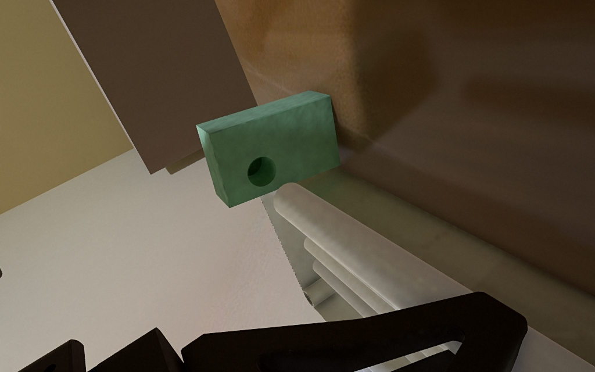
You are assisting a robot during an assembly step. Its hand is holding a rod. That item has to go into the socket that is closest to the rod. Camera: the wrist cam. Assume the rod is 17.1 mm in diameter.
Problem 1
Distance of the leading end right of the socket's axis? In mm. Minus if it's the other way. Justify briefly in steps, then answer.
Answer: Leading end at (289, 199), socket at (262, 171)
Gap along the axis ≈ 47.4 mm
Pushed straight in, it lands at (253, 172)
Its miss has a component of 8.8 px left
Scale that way ≈ 1.61 px/mm
Offset = 8.8 / 1.61 = 5.5 mm
Answer: -5.5

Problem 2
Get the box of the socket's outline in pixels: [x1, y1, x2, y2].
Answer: [247, 156, 276, 186]

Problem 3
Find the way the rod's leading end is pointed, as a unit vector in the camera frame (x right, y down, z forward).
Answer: [-0.46, -0.29, 0.84]
